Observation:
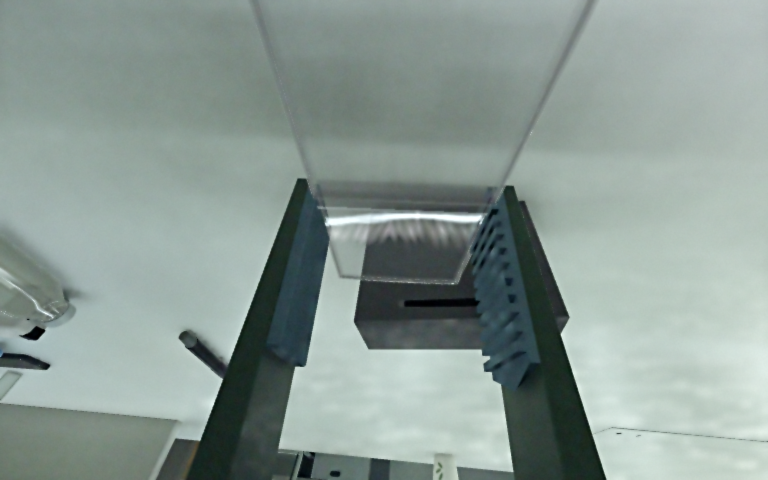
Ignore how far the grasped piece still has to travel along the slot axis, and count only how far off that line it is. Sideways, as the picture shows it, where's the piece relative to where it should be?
Too far left

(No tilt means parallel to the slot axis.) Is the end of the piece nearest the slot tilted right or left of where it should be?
left

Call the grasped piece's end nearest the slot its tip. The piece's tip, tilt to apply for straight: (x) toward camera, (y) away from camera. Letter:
x

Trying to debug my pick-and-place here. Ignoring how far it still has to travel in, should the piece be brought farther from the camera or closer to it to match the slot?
Closer
